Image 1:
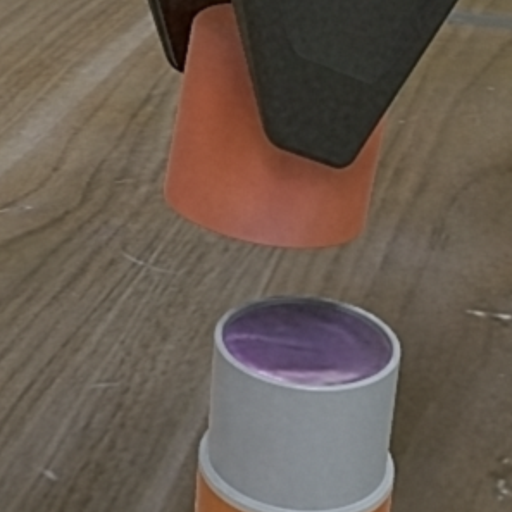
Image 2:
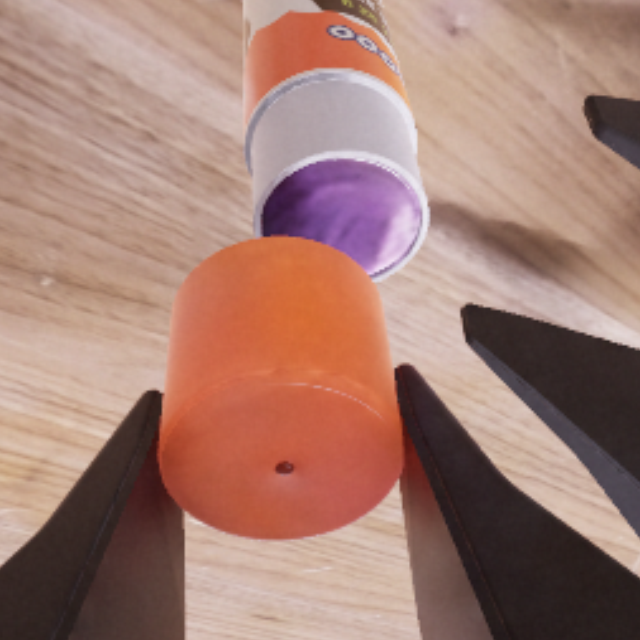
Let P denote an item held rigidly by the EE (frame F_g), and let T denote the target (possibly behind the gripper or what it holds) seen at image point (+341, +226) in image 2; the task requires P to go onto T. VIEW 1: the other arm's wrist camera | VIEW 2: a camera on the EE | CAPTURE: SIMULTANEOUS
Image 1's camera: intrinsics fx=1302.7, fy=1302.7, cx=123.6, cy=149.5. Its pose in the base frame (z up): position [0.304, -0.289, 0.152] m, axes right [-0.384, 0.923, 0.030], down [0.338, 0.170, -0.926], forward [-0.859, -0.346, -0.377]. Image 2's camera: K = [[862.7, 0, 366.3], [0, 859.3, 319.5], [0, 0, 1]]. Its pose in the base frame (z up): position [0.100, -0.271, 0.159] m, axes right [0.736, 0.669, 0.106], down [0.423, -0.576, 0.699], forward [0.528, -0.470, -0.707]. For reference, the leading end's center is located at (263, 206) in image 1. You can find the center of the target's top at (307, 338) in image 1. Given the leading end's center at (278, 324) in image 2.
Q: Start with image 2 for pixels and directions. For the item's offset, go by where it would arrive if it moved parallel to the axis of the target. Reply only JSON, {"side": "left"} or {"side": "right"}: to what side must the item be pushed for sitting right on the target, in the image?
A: {"side": "right"}
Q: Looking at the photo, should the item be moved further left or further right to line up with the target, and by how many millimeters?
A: Further right, 9.5 mm
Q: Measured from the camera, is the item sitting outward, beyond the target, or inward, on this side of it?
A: Outward
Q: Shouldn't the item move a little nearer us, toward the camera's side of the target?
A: Yes
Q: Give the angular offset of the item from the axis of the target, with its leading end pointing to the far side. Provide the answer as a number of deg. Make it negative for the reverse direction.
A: +6.4
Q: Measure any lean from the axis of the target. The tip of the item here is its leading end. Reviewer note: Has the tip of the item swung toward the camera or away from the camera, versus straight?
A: The tip has swung 6.4° away from the camera.
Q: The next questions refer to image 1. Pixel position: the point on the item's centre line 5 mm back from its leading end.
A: (269, 171)
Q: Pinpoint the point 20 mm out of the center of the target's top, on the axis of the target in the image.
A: (320, 201)
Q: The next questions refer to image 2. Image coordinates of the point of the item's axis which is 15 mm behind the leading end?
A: (282, 405)
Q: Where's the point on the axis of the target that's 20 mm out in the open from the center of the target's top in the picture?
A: (355, 326)
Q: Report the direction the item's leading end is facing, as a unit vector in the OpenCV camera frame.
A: [-0.10, -0.62, 0.78]
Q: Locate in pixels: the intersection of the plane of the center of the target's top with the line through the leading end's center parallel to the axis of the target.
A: (275, 247)
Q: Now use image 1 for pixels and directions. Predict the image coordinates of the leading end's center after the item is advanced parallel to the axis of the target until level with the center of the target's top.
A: (255, 308)
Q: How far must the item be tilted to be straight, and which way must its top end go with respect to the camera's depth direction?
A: 3.1 degrees, top end toward the camera
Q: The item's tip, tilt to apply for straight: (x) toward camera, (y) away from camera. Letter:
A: y
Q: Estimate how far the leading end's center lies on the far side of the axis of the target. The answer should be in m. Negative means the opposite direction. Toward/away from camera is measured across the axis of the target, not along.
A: +0.0069
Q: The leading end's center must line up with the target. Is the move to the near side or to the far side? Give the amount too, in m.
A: 0.0069 m to the near side
